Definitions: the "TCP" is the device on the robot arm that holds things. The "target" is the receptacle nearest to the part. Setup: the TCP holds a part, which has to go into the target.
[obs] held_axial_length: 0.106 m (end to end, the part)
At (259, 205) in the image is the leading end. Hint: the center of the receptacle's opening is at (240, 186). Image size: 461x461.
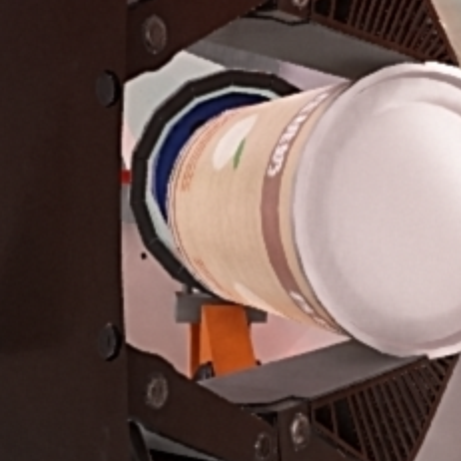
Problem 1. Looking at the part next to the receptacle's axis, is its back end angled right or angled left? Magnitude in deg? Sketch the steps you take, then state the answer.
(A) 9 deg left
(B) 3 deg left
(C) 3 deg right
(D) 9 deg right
Leading end at (259, 205)
50 mm back along its center line: (322, 207)
If it were straight, that would be at (299, 245)
The difference has a component of 28.4 px right
At about 3.66 px/mm, that's 28.4 / 3.66 = 7.8 mm
Its back end leans asin(7.8 / 50) = 9° that way, so its leading end points left
Final answer: D
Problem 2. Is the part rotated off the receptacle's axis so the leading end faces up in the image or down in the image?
Down
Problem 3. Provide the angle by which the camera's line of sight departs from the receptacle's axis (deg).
15 deg
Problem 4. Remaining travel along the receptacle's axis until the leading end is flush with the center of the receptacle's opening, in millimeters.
Can't tell exactly at this size: about 17 to 49 mm. A closer look would settle it.
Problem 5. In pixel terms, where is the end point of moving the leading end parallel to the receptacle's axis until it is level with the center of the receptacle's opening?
(241, 187)
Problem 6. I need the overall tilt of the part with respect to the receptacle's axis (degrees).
13 deg
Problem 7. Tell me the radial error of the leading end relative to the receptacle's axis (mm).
0.7 mm
